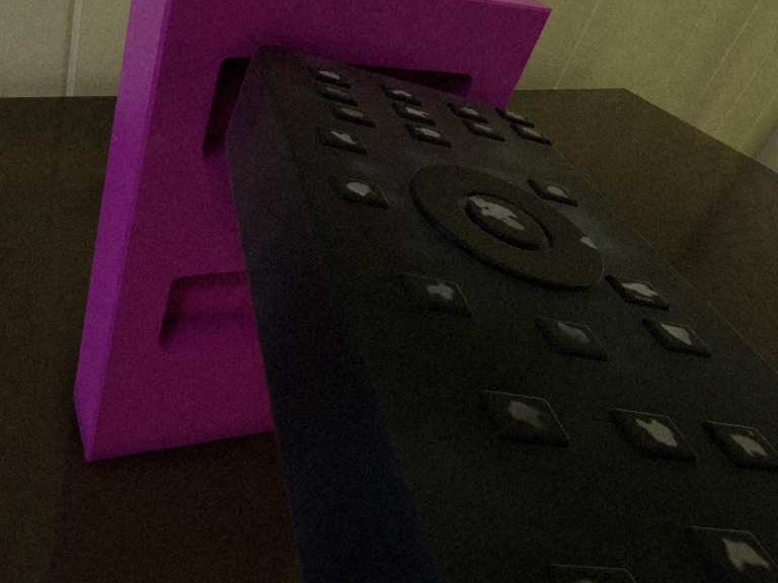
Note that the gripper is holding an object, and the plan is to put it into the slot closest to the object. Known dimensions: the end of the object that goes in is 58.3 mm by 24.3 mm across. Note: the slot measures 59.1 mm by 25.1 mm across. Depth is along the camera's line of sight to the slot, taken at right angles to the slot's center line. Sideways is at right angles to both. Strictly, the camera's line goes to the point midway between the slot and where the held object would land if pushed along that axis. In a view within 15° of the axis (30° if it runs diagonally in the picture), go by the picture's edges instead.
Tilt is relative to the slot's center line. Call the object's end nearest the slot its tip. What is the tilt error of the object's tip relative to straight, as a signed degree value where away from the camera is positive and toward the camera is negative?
+12°
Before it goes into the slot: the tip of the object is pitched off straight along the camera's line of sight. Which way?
Away from the lens
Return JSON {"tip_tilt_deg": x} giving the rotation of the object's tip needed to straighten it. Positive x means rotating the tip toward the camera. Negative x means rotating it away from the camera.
{"tip_tilt_deg": 12}
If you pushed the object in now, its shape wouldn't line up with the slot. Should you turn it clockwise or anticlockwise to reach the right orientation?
Turn it anticlockwise.
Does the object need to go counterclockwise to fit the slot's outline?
Yes
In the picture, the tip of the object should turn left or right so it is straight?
left
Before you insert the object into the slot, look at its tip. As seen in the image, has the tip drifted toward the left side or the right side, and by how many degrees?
The right side, 7 degrees
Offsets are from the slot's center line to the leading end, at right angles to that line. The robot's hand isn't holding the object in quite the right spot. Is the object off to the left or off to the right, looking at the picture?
It's off to the right.
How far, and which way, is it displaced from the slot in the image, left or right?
4 mm right
